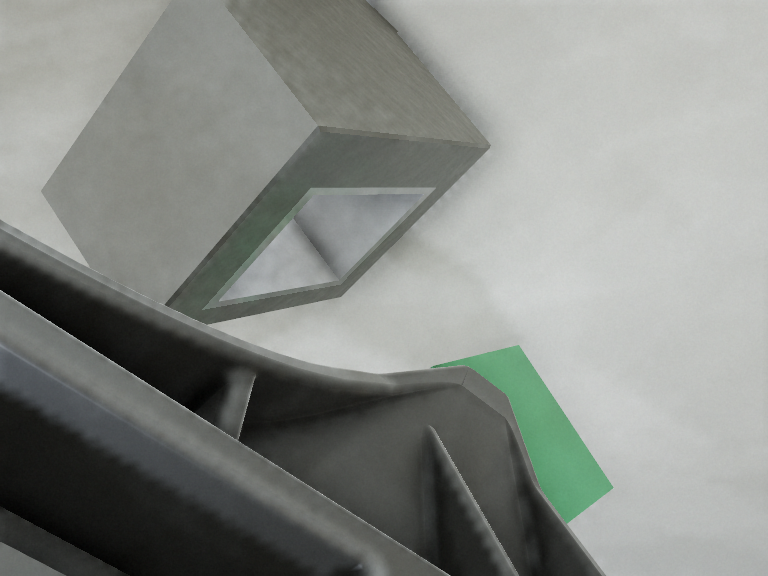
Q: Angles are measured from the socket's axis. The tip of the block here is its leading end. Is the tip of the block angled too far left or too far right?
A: Too far right
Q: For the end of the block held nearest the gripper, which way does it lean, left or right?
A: left
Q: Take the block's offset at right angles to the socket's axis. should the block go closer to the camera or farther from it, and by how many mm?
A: closer to the camera, 15 mm
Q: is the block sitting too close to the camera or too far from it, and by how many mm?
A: too far from the camera, 15 mm
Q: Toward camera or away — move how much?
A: 15 mm toward the camera.
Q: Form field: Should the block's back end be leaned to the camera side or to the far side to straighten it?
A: The back end should be leaned 2.4° to the far side.
